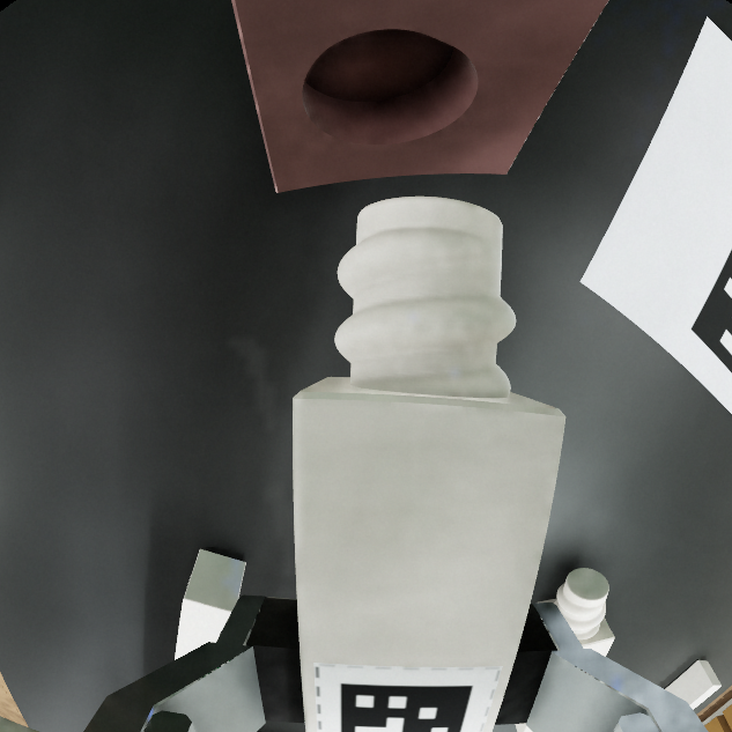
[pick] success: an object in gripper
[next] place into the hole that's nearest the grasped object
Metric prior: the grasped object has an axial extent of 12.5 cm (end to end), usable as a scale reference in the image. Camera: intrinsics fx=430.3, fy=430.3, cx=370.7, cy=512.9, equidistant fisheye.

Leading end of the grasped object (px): [430, 219]
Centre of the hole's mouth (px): [393, 90]
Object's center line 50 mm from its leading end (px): [409, 545]
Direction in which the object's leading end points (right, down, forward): [0.04, -0.93, -0.36]
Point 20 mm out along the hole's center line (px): [427, 183]
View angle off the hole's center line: 41°
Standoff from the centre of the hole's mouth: 20.6 mm
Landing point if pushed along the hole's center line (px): [398, 125]
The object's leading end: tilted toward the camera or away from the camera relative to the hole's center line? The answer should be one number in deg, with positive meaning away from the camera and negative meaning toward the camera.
-12
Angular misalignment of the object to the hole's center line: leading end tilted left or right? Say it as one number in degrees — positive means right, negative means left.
17
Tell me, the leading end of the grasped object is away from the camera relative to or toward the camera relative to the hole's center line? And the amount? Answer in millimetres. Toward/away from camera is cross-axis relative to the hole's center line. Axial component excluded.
Away, 8.2 mm
